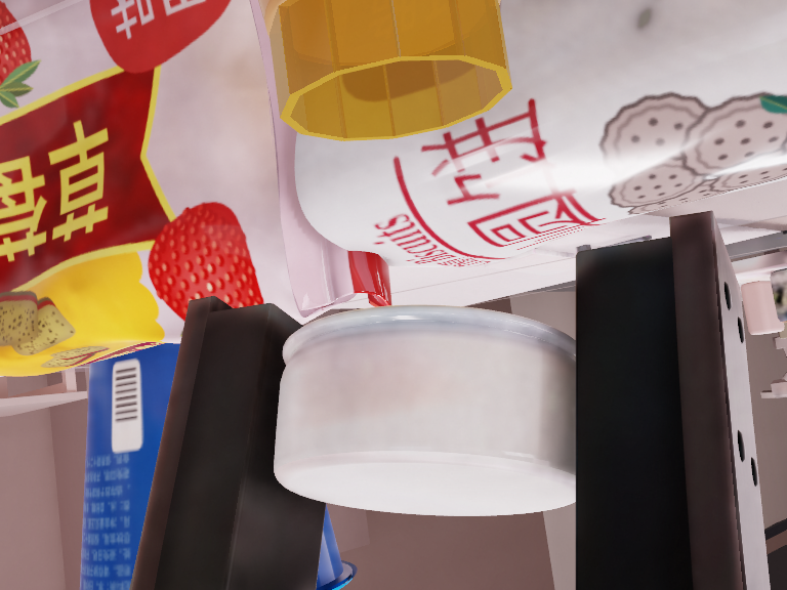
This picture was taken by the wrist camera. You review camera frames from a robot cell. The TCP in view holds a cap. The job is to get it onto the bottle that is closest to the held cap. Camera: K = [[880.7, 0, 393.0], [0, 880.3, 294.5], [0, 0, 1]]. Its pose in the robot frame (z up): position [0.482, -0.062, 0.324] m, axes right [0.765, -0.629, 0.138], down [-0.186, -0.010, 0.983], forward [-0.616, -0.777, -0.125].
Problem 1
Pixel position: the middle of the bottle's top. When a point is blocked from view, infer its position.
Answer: (397, 103)

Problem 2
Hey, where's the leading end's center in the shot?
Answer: (434, 360)

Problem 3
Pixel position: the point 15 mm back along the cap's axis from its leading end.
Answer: (430, 476)

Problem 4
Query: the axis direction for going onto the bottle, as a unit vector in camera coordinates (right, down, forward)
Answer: [-0.14, -0.98, 0.12]

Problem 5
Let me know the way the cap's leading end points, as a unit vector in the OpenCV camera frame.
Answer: [0.05, -0.92, 0.38]

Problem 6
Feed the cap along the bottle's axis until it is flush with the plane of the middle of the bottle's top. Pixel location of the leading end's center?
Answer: (394, 86)

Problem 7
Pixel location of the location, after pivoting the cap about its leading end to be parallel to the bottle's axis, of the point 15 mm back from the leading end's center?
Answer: (451, 477)

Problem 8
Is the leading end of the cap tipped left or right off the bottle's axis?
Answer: right

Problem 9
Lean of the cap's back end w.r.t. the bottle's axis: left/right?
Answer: left

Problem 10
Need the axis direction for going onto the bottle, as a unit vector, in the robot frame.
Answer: [0.00, 0.00, -1.00]

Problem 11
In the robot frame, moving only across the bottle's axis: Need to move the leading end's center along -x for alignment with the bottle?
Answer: yes

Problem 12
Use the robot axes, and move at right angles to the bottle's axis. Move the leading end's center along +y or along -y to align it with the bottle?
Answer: -y

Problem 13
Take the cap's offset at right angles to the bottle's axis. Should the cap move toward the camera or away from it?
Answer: away

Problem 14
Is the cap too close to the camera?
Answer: Yes.

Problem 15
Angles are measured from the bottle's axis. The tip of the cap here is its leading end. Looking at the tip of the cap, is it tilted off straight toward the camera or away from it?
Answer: Away

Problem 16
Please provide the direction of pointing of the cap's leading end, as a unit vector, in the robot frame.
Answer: [-0.03, -0.32, -0.95]
